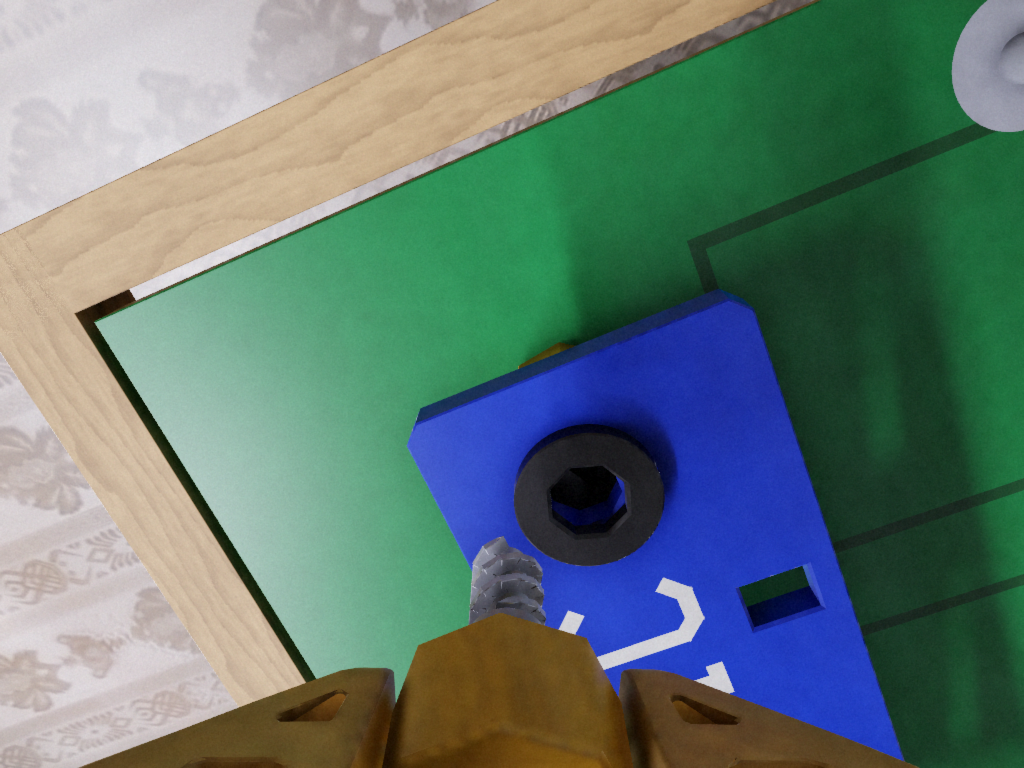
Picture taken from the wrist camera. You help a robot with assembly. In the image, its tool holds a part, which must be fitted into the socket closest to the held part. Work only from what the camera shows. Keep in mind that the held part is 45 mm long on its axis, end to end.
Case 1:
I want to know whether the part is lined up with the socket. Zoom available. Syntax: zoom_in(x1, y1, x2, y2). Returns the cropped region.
zoom_in(350, 388, 730, 768)
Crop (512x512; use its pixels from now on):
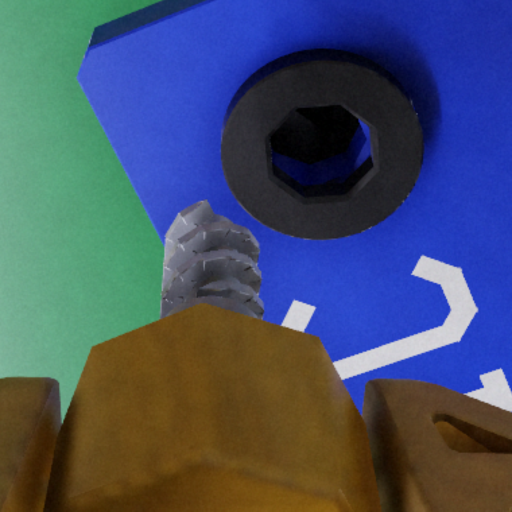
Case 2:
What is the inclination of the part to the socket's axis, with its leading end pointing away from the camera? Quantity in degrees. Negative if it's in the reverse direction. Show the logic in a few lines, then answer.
Leading end at (211, 235)
30 mm back along its center line: (210, 441)
If it were straight, that would be at (205, 438)
The difference has a component of 3.1 px away from the camera
At about 9.58 px/mm, that's 3.1 / 9.58 = 0.3 mm
Its tail end leans asin(0.3 / 30) = 1° that way, so its leading end points toward the camera
=> -1
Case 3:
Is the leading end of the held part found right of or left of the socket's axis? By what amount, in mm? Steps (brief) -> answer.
Leading end at (211, 235), socket at (322, 154)
Gap along the axis ≈ 10.9 mm
Pushed straight in, it lands at (213, 184)
Its miss has a component of 110.7 px left
Scale that way ≈ 8.43 px/mm
Offset = 110.7 / 8.43 = 13.1 mm
=> left, 13.1 mm
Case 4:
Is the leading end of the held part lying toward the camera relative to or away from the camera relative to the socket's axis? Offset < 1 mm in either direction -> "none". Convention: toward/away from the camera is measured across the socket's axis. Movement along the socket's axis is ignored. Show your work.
Leading end at (211, 235), socket at (322, 154)
Gap along the axis ≈ 10.9 mm
Pushed straight in, it lands at (213, 184)
Its miss has a component of 23.8 px away from the camera
Scale that way ≈ 7.43 px/mm
Offset = 23.8 / 7.43 = 3.2 mm
=> away
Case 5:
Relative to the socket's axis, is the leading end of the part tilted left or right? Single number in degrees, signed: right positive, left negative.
-1
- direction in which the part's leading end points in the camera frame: [0.00, -0.35, 0.94]
